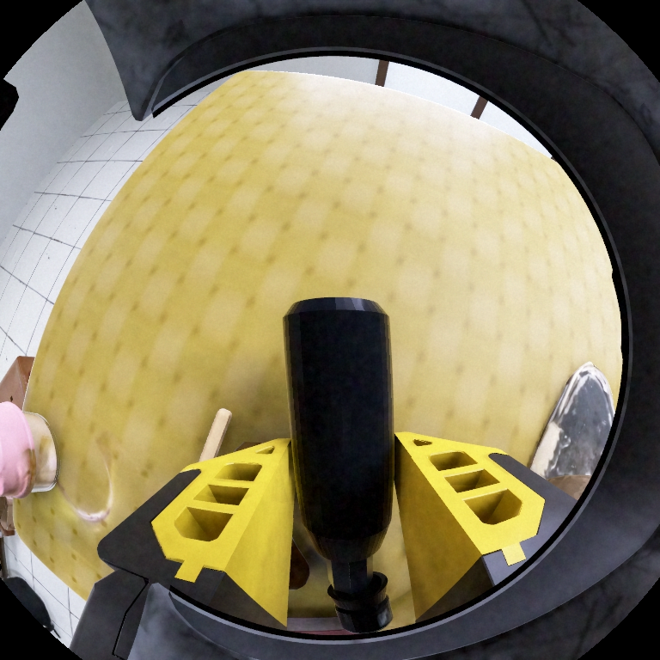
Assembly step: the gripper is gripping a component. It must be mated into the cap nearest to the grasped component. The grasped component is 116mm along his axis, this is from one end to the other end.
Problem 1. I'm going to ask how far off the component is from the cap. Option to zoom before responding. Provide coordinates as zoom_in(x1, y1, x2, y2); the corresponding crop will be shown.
zoom_in(220, 430, 440, 650)
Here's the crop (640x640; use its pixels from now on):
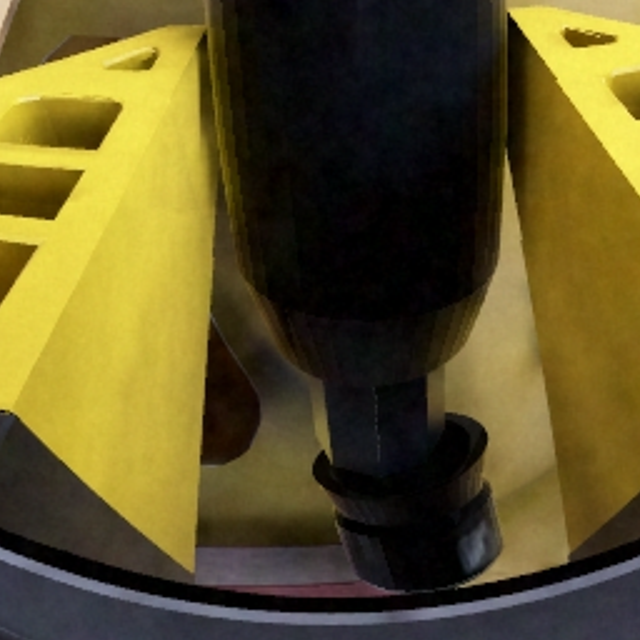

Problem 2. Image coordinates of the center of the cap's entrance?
(400, 454)

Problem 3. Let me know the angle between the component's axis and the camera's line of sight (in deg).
42

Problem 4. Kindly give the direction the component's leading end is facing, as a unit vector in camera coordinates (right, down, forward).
[0.06, 1.00, -0.03]

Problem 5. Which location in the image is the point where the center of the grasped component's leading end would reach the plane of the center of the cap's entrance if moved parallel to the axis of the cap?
(384, 451)

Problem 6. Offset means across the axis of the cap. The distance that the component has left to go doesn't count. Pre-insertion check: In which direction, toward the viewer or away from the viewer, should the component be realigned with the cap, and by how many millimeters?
Toward the viewer, 1.9 mm

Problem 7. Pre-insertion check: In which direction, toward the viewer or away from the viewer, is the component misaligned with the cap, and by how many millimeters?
Away from the viewer, 1.9 mm

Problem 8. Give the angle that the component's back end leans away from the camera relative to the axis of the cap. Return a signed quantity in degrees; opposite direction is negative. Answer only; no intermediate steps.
-14

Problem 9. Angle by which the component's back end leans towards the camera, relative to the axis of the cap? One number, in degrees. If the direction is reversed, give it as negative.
14

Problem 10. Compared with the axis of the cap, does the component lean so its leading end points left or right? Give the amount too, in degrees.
7 degrees left

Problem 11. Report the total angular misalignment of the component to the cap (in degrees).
16
